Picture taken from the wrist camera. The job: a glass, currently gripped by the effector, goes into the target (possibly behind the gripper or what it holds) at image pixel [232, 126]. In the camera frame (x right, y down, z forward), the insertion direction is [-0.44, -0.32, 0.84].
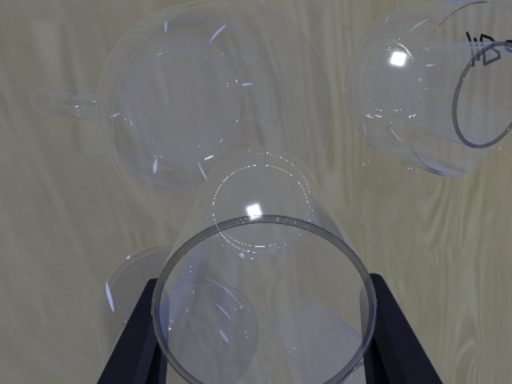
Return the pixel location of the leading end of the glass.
(260, 202)
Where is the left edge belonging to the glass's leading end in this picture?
(201, 202)
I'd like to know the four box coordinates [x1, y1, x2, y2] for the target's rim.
[113, 2, 328, 233]
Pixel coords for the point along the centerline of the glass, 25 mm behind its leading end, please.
(260, 228)
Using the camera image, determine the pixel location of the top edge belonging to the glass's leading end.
(260, 145)
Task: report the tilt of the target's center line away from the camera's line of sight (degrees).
26°
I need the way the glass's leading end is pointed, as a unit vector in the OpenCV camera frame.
[0.00, -0.34, 0.94]
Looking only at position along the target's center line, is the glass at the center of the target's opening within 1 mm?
No
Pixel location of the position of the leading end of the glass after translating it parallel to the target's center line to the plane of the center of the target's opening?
(237, 185)
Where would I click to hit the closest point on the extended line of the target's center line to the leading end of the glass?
(255, 138)
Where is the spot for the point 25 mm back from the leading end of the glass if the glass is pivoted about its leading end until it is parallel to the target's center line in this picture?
(291, 226)
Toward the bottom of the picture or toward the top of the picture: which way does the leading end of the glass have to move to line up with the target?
Up
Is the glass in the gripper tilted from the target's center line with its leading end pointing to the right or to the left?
Right
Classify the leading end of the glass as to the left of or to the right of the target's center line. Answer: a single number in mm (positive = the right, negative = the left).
2.0
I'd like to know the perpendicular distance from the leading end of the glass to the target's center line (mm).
26.5 mm
